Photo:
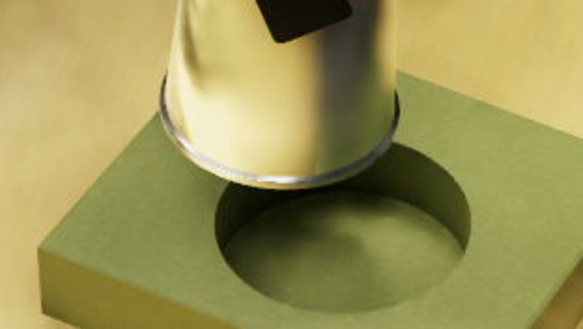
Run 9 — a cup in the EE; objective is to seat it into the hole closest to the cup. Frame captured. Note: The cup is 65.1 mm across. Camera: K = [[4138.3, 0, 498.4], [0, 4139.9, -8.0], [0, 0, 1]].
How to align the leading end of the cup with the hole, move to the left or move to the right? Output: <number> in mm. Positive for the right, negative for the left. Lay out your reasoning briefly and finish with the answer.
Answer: Leading end at (279, 107), hole at (343, 222)
Gap along the axis ≈ 31.3 mm
Pushed straight in, it lands at (280, 191)
Its miss has a component of 61.8 px to the left
Scale that way ≈ 3.65 px/mm
Offset = 61.8 / 3.65 = 16.9 mm
=> 16.9
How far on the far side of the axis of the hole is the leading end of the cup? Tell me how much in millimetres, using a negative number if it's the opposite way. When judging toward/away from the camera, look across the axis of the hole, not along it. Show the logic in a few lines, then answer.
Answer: Leading end at (279, 107), hole at (343, 222)
Gap along the axis ≈ 31.3 mm
Pushed straight in, it lands at (280, 191)
Its miss has a component of 31.4 px further from the camera
Scale that way ≈ 2.52 px/mm
Offset = 31.4 / 2.52 = 12.5 mm
=> 12.5
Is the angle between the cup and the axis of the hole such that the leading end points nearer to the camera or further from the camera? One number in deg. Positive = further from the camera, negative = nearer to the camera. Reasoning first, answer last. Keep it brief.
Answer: Leading end at (279, 107)
20 mm back along its center line: (284, 51)
If it were straight, that would be at (278, 52)
The difference has a component of 0.6 px further from the camera
At about 2.48 px/mm, that's 0.6 / 2.48 = 0.2 mm
Its top leans asin(0.2 / 20) = 1° that way, so its leading end points nearer to the camera
=> -1
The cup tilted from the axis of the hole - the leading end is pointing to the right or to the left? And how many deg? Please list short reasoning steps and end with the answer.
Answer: Leading end at (279, 107)
20 mm back along its center line: (284, 51)
If it were straight, that would be at (278, 52)
The difference has a component of 5.6 px to the right
At about 3.74 px/mm, that's 5.6 / 3.74 = 1.5 mm
Its top leans asin(1.5 / 20) = 4° that way, so its leading end points to the left
=> 4° left
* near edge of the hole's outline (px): (344, 313)
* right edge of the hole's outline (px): (471, 220)
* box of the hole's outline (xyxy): [214, 134, 471, 313]
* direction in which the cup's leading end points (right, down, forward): [-0.10, 0.76, 0.64]
